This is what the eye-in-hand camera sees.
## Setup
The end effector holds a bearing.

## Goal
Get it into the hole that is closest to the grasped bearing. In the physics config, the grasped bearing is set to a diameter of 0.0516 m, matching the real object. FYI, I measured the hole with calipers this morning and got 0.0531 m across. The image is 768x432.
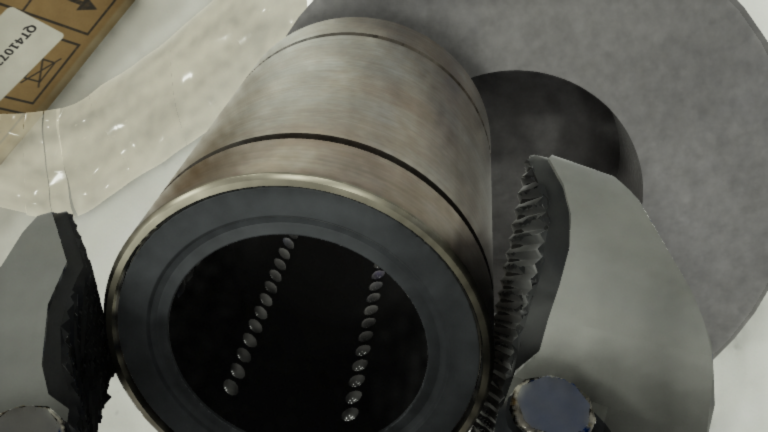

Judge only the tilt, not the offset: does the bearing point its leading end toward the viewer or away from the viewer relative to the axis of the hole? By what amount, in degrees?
9 degrees toward
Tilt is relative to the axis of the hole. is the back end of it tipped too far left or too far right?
right
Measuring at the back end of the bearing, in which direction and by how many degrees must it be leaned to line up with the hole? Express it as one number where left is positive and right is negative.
+2°
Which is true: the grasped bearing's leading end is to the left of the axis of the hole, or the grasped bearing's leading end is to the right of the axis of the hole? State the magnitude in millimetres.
32.4 mm left
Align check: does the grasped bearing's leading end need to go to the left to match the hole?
no
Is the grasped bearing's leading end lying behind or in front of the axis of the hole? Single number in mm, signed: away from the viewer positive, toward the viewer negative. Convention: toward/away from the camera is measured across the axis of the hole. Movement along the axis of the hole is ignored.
-7.0
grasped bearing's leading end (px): (361, 143)
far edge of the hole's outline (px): (485, 311)
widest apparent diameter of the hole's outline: 257 px
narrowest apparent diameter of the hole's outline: 242 px
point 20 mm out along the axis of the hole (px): (514, 229)
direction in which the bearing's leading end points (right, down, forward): [0.10, -0.47, 0.88]
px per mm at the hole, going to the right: 4.8
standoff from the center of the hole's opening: 6.0 mm
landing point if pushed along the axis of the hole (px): (365, 136)
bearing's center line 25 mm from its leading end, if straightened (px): (341, 177)
